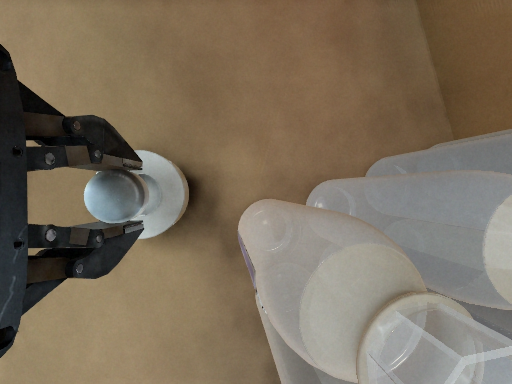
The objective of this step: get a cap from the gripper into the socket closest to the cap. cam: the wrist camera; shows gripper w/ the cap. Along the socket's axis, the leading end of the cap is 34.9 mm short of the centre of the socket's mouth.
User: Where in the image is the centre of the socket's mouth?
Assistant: (138, 194)
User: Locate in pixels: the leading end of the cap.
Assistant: (122, 195)
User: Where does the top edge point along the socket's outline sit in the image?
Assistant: (136, 173)
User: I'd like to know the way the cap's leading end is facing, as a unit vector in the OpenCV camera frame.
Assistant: [-0.25, 0.00, 0.97]
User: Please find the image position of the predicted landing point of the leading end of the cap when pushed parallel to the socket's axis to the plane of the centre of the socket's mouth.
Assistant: (139, 194)
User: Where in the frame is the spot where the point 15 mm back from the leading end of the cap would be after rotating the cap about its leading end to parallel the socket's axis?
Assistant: (112, 196)
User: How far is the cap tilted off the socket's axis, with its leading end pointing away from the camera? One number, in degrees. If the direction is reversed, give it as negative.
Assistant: 7
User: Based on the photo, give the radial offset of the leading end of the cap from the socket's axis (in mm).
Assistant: 0.8 mm
